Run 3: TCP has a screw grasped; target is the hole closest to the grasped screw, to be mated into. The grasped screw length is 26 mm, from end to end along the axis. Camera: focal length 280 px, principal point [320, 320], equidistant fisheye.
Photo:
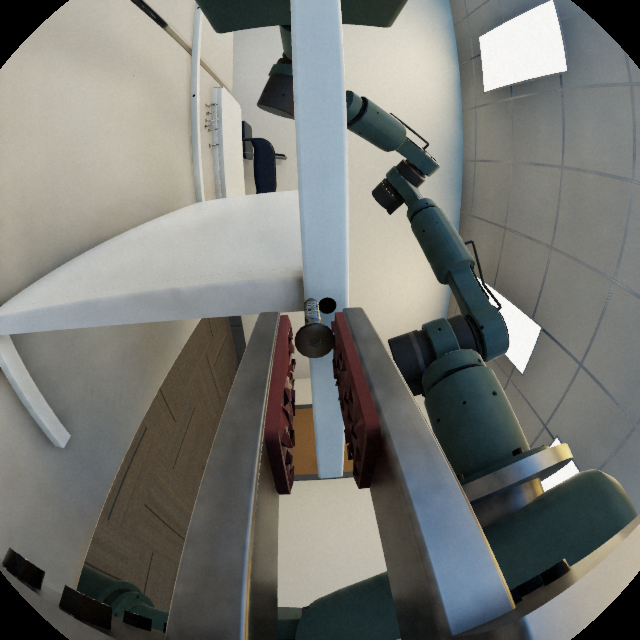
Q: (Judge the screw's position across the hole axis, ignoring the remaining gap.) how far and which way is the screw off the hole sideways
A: 5 mm left
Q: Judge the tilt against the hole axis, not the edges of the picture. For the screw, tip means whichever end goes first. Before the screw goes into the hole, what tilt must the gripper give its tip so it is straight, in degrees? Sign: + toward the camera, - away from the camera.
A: +5°
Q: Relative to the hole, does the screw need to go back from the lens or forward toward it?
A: Back from the lens, 2 mm.
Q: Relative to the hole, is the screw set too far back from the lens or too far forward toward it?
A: Too far forward toward the lens, 2 mm.
